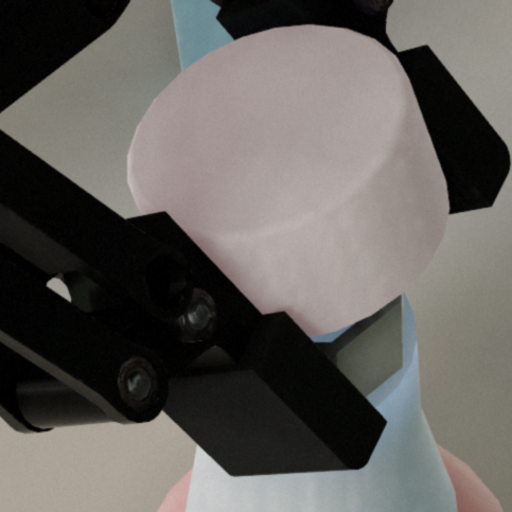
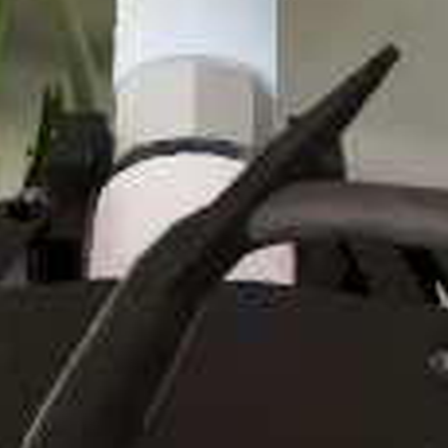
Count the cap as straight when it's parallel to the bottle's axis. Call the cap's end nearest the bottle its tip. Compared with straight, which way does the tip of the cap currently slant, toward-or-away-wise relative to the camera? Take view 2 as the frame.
Away from the camera
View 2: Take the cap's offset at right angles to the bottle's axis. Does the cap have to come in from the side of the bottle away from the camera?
Yes
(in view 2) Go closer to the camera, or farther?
Closer.
